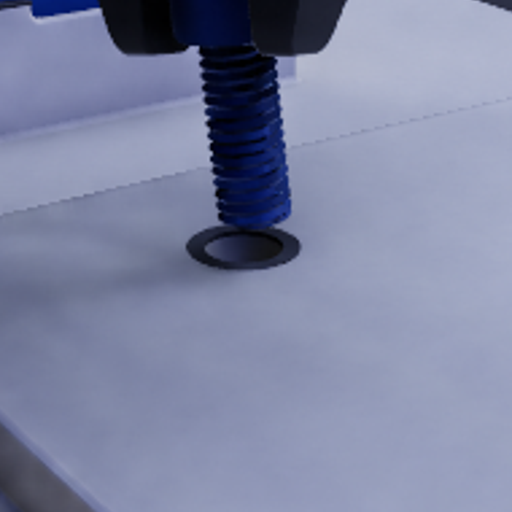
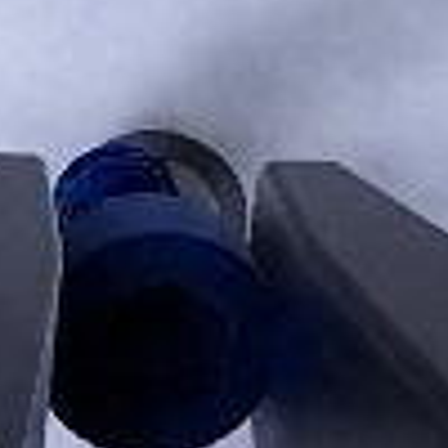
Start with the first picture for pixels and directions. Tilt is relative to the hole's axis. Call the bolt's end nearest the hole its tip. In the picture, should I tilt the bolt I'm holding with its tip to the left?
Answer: Yes

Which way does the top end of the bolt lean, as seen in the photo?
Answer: Left

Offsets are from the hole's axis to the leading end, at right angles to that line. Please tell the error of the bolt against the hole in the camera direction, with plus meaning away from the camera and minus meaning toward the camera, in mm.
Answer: -3.5 mm

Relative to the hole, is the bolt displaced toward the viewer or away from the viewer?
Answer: Toward the viewer

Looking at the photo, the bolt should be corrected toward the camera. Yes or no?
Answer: No

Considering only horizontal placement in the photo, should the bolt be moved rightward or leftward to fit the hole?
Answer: It should be moved leftward.

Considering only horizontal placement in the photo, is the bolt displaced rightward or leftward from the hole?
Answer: It's displaced rightward.
